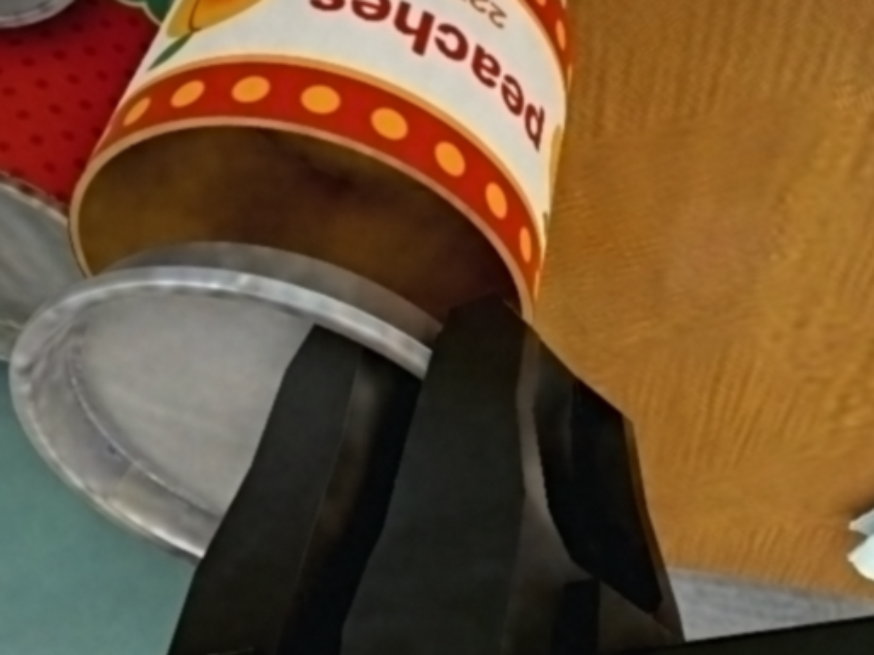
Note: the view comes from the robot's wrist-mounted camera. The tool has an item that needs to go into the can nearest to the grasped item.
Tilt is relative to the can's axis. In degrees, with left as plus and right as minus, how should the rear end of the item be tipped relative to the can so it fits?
-3°
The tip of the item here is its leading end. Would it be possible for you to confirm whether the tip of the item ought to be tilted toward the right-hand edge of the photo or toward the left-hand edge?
It ought to be tilted toward the left-hand edge.
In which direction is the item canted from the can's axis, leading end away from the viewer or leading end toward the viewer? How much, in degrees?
away, 5°
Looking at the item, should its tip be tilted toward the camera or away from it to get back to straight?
toward
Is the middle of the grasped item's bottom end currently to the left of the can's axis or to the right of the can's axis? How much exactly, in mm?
right, 4 mm
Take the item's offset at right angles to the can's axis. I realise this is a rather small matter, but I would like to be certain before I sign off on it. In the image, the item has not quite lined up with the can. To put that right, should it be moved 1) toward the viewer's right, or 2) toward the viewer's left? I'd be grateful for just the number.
2
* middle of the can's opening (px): (299, 292)
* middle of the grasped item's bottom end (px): (289, 411)
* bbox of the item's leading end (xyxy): [66, 239, 517, 539]
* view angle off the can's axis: 55°
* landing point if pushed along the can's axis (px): (325, 300)
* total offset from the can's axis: 4 mm
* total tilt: 6°
